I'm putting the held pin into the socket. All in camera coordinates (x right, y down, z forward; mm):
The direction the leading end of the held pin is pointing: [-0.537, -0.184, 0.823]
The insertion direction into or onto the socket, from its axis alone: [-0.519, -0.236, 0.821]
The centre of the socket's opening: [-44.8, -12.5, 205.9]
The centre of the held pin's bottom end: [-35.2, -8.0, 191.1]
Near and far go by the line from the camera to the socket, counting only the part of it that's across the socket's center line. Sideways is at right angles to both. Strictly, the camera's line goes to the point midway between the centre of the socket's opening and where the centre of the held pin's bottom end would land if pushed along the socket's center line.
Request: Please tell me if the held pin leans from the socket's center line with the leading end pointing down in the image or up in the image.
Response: Down
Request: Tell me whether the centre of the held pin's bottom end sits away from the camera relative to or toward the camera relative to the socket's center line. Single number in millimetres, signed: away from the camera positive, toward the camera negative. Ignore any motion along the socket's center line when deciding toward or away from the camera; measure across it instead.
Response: 0
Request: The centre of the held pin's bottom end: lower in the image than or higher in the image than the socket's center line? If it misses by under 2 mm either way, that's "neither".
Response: neither
